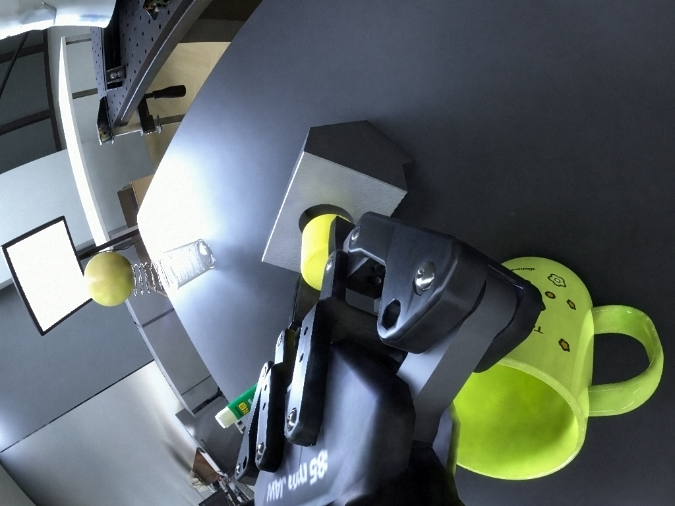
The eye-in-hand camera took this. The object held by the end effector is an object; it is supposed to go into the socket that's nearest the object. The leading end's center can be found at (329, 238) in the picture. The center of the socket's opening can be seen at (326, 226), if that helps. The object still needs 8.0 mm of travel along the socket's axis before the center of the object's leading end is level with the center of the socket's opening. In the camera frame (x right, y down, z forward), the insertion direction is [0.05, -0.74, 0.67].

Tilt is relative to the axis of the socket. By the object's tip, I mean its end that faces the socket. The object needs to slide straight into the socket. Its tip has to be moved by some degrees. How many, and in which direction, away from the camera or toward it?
13 degrees, toward the camera.
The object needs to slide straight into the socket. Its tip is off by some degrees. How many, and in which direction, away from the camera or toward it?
13 degrees, away from the camera.
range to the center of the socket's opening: 18.4 cm
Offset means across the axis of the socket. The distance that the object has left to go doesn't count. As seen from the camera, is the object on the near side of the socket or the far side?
far
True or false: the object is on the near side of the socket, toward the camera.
False
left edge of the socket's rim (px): (298, 223)
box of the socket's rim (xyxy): [298, 204, 354, 245]
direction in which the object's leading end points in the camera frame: [-0.06, -0.57, 0.82]
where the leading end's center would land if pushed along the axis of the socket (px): (330, 228)
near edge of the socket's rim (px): (328, 204)
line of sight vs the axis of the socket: 43°
